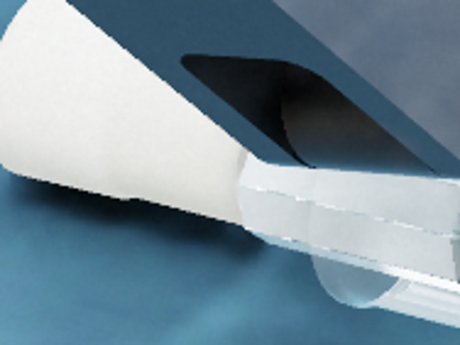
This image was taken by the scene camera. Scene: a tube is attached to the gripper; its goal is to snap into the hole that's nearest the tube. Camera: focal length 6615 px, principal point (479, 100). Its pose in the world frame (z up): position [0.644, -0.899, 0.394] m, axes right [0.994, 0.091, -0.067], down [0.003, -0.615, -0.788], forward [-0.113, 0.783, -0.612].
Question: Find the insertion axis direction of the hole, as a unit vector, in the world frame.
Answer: [-0.89, 0.45, 0.00]
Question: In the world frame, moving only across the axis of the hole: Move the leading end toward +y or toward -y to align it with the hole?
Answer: +y
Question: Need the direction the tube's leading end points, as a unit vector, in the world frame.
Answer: [-0.87, 0.48, -0.13]
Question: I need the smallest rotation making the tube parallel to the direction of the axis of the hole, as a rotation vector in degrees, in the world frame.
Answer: [4, 7, 2]
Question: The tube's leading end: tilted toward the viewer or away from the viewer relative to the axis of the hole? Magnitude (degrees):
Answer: 7.1° away
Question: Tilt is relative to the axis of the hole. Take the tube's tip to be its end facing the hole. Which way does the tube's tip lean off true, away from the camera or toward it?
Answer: Away
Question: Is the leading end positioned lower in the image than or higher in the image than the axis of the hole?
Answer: lower
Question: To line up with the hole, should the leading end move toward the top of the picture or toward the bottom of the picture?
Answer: up
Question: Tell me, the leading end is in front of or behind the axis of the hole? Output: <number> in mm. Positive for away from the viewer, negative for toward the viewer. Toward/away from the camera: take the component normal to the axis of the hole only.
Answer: -6.1
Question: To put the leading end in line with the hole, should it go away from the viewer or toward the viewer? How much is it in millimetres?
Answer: 6.1 mm away
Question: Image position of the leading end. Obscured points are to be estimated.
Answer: (277, 178)
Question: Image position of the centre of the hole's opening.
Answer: (272, 153)
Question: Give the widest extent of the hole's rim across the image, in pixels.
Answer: 135
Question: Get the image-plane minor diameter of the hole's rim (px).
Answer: 64
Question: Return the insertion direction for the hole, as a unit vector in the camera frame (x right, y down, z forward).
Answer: [-0.85, -0.28, 0.45]
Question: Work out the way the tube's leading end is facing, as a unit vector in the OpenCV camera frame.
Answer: [-0.81, -0.19, 0.55]
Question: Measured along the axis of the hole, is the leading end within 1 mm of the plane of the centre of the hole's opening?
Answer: no
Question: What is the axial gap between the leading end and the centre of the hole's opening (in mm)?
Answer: 4.6
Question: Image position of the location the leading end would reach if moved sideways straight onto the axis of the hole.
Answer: (313, 167)
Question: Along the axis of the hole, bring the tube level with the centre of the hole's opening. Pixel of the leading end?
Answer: (236, 164)
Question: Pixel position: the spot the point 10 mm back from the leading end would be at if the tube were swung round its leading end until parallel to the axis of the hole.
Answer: (367, 209)
